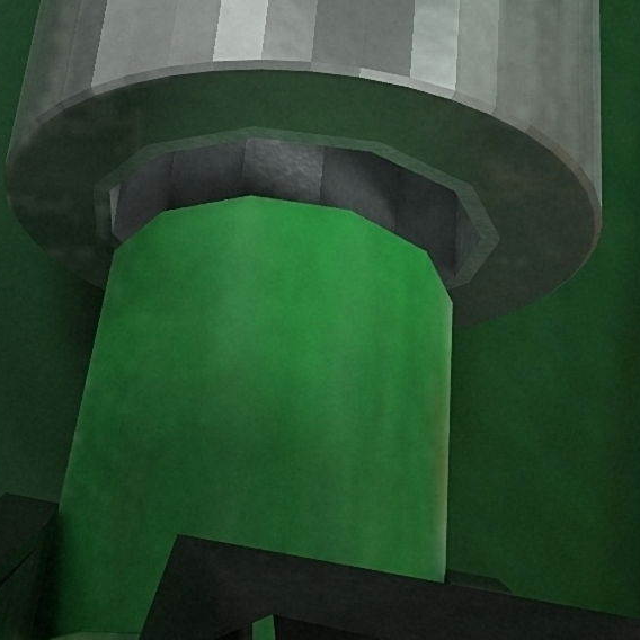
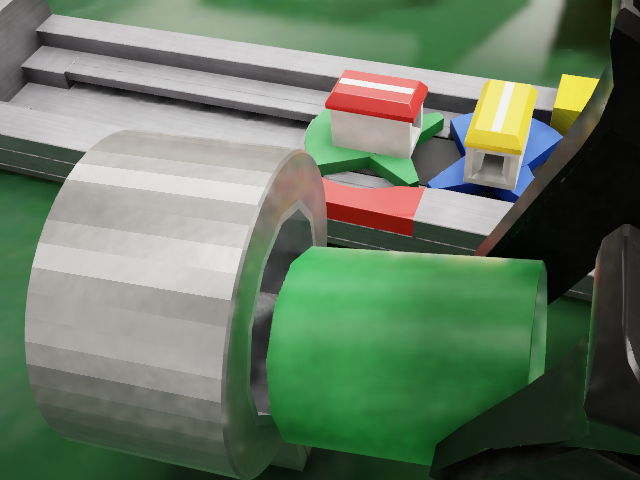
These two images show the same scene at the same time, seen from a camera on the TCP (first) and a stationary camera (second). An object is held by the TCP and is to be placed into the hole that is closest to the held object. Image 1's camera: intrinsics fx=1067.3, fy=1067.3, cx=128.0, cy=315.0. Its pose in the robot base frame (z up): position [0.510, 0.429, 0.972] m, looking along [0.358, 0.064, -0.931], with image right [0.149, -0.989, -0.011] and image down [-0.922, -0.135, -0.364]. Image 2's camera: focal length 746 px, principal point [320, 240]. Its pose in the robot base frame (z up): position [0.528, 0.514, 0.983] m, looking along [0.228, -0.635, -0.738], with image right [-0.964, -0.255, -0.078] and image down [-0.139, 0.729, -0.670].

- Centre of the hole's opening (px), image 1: [287, 236]
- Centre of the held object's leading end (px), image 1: [275, 297]
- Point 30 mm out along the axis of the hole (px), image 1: [263, 457]
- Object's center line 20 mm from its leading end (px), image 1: [259, 426]
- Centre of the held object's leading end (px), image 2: [306, 344]
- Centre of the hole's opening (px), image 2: [285, 312]
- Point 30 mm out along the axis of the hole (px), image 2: [414, 334]
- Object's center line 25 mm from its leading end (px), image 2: [407, 355]
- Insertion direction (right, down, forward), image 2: [-0.96, -0.14, 0.23]
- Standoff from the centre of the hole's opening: 4 mm
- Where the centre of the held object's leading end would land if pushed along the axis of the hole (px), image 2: [291, 341]
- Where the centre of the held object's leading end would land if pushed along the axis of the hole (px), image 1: [278, 273]
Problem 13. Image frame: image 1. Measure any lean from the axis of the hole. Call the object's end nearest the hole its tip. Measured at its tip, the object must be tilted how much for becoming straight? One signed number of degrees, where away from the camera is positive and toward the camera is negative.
-9°
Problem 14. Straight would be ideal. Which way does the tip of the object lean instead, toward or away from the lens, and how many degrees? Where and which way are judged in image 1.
Away from the lens, 9°
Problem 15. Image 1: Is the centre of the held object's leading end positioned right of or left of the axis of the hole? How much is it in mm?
1 mm left
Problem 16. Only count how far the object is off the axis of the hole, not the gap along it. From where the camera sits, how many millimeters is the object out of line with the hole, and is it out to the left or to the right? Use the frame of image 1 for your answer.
1 mm, to the left
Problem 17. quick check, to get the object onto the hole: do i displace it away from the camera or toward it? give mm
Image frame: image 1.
toward the camera, 12 mm
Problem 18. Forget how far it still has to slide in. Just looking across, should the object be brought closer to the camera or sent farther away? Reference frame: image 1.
closer
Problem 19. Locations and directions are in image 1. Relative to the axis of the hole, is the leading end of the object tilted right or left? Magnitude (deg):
1° right
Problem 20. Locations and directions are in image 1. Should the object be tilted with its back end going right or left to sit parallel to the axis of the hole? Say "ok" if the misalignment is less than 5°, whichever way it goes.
ok
